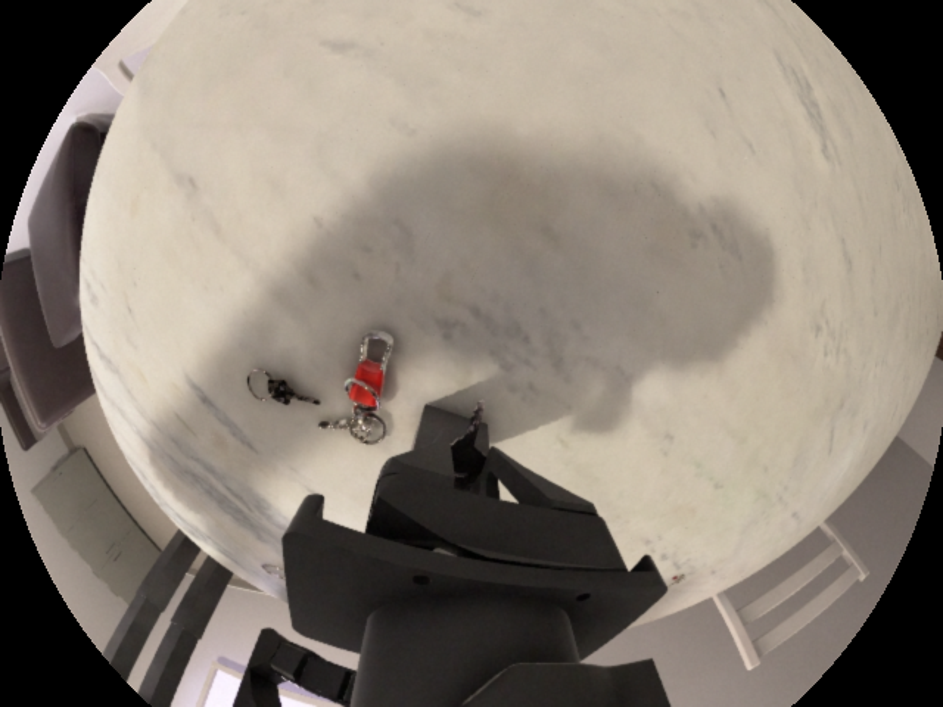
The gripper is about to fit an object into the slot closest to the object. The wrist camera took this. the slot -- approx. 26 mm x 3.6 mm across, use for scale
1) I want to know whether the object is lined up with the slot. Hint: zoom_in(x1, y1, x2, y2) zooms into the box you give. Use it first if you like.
zoom_in(360, 360, 520, 520)
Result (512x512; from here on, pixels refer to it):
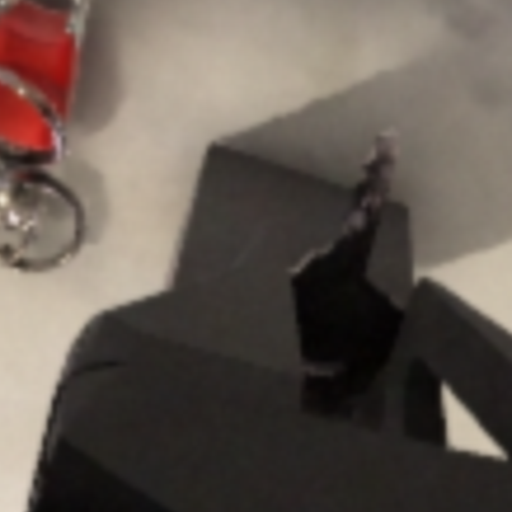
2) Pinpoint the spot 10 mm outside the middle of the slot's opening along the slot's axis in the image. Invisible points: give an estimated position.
(303, 352)
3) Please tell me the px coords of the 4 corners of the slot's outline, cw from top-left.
(210, 363), (357, 405), (357, 420), (207, 378)
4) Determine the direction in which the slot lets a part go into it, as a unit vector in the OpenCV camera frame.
[-0.35, 0.87, 0.35]
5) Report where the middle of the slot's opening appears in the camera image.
(284, 393)
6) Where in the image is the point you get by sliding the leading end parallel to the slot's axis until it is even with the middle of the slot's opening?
(299, 399)
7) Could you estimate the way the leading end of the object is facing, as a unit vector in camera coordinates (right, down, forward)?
[-0.31, 0.95, -0.01]
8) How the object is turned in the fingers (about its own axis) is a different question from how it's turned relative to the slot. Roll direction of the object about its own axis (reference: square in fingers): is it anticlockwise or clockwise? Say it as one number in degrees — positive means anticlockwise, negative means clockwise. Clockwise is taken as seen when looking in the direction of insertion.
-1
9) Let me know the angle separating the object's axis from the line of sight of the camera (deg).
69 deg
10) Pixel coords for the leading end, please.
(304, 389)
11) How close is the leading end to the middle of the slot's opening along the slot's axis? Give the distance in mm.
2.4 mm
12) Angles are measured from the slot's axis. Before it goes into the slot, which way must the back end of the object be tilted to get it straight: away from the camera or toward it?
The back end must be tilted 20° toward the camera.
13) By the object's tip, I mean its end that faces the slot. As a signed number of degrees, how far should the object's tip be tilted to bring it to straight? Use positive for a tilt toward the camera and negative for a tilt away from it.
-20°
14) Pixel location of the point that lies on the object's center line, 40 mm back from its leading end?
(381, 166)
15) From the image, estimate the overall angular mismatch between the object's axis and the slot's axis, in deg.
21 deg
